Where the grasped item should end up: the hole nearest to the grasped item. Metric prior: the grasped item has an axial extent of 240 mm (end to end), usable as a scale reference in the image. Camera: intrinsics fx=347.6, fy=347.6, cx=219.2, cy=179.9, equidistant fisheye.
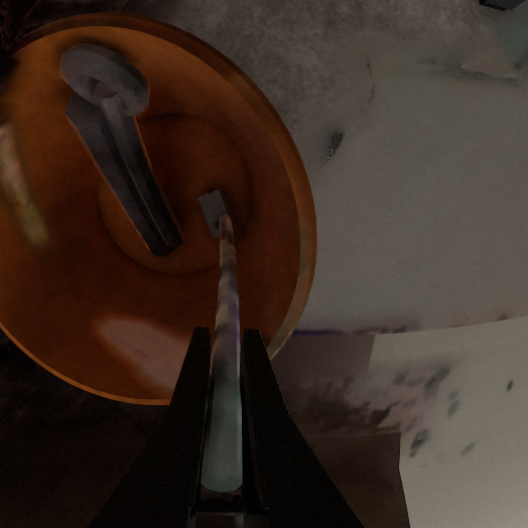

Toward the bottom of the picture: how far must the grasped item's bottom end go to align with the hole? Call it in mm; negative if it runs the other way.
5.1
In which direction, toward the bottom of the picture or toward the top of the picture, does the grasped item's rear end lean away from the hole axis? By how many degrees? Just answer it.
Down, 7 degrees
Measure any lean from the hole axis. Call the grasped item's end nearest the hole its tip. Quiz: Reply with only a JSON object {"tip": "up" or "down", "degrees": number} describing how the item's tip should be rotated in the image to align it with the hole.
{"tip": "down", "degrees": 7}
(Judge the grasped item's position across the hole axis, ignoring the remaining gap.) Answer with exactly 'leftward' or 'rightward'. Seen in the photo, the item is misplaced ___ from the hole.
rightward
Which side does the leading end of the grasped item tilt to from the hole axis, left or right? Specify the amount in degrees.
Left, 7 degrees
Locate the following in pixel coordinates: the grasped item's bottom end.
[224, 219]
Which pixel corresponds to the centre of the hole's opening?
[220, 224]
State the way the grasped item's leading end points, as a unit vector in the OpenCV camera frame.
[0.02, -0.17, 0.98]
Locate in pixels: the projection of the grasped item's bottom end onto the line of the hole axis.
[220, 225]
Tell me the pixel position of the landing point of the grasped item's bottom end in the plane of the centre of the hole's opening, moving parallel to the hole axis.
[225, 218]
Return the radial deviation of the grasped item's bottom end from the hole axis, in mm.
6.5 mm
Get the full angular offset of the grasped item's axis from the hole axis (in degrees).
10 degrees
